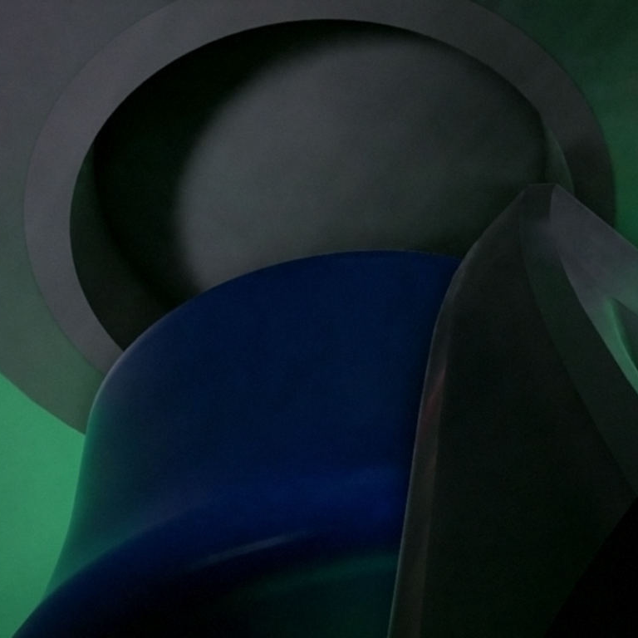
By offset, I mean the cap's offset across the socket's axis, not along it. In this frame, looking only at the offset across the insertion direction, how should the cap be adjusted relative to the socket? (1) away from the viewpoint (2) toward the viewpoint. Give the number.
2
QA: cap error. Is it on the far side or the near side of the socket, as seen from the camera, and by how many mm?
Far side, 8.4 mm
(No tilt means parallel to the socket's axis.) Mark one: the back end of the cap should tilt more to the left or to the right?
left
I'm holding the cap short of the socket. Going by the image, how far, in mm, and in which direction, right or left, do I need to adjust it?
0.7 mm, left
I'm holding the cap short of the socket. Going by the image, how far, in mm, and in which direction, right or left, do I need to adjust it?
0.7 mm, left
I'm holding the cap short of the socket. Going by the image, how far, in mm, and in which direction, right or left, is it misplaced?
0.7 mm, right
